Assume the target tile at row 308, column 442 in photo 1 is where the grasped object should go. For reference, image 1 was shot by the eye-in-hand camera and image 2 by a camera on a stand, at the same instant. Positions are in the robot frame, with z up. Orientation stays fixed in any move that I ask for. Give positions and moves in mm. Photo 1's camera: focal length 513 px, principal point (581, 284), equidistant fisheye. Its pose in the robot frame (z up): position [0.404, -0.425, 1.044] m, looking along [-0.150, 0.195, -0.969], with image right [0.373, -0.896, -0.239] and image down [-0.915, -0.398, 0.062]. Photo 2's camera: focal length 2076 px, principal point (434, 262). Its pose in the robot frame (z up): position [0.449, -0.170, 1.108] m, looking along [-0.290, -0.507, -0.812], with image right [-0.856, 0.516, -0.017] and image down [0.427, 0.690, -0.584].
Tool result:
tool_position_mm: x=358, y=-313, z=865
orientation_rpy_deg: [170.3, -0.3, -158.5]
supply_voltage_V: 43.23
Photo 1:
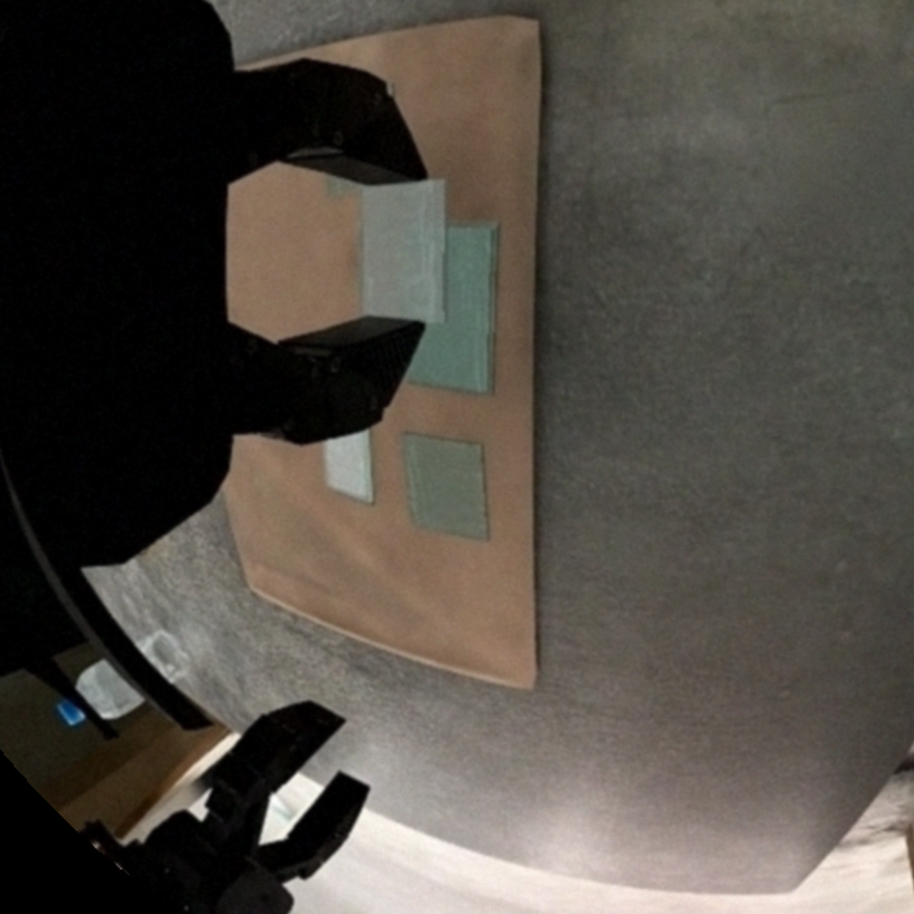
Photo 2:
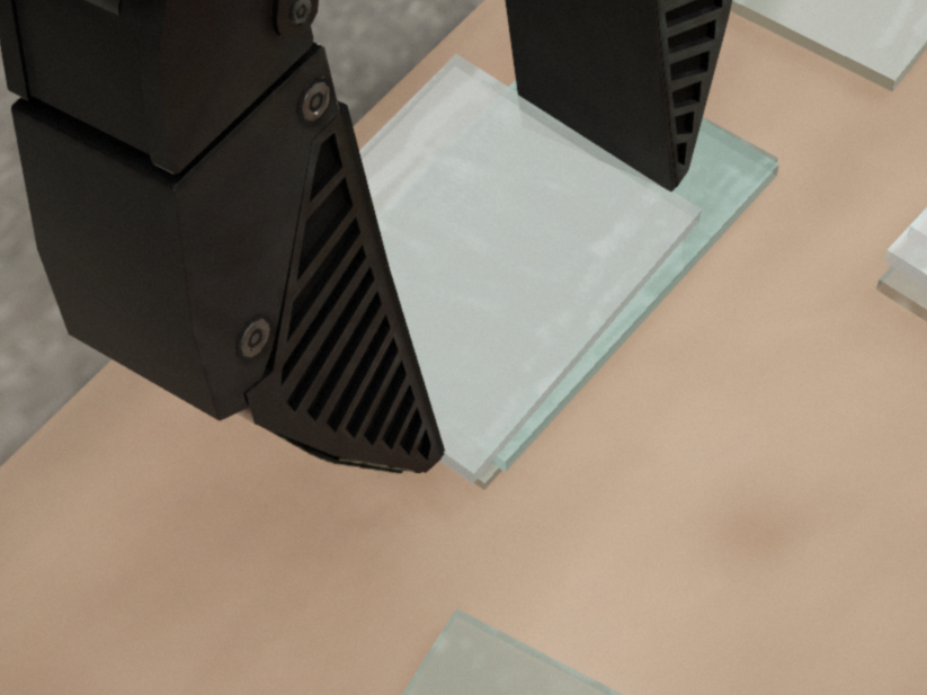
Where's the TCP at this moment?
x=358, y=-313, z=865
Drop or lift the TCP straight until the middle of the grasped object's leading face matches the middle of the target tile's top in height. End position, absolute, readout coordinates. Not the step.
x=358, y=-313, z=840
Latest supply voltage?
43.23 V
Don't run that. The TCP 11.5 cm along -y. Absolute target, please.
x=358, y=-428, z=865
